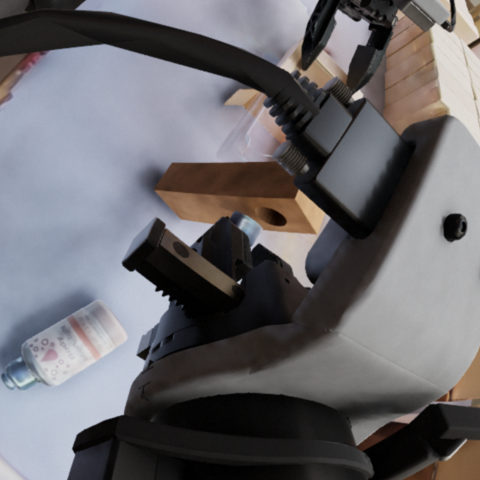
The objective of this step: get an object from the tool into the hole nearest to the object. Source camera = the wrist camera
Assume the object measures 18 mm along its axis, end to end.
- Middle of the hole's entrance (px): (270, 216)
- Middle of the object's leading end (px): (248, 220)
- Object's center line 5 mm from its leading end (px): (243, 228)
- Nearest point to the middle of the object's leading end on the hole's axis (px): (266, 227)
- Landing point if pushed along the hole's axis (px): (253, 209)

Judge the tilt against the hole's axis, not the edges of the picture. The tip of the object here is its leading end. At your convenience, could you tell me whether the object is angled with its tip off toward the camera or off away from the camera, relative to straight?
Toward

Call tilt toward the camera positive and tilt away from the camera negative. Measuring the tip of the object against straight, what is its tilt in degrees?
+13°

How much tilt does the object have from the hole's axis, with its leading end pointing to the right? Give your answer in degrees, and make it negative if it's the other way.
6
